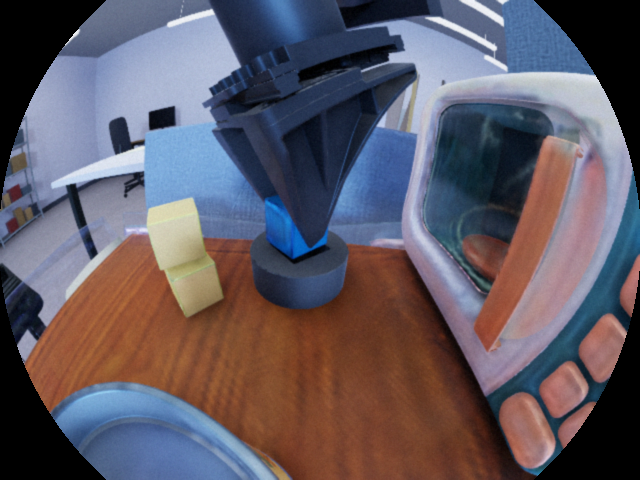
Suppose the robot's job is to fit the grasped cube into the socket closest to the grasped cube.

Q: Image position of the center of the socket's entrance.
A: [299, 245]

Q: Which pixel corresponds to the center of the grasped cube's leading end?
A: [296, 242]

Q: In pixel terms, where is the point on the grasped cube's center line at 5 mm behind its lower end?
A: [296, 235]

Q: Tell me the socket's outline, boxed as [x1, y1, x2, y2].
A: [268, 230, 331, 264]

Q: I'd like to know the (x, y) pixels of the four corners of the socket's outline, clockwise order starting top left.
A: [268, 242], [304, 230], [331, 248], [293, 264]

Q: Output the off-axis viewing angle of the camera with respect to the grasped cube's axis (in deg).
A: 59°

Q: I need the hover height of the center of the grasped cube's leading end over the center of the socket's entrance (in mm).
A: 2.6 mm

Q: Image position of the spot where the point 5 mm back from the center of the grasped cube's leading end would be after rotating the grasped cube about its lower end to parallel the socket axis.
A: [296, 235]

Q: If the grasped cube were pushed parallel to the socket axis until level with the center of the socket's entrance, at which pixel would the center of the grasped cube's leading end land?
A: [296, 245]

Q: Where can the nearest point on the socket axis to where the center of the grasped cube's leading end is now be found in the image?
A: [299, 242]

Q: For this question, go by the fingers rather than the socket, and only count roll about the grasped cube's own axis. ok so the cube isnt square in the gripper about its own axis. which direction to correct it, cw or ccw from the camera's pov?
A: cw

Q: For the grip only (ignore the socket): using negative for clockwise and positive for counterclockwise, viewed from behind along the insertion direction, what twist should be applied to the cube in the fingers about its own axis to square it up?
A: -5°

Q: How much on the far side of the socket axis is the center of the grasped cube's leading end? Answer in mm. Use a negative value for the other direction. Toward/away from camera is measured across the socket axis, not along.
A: 0.3

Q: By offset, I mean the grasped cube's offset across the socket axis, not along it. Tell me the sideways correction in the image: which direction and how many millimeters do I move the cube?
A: Right, 2.3 mm

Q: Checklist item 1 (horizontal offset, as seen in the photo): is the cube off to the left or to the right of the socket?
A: Left

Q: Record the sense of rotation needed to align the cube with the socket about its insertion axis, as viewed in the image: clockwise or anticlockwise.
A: clockwise

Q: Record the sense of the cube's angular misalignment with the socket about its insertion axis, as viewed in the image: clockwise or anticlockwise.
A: anticlockwise
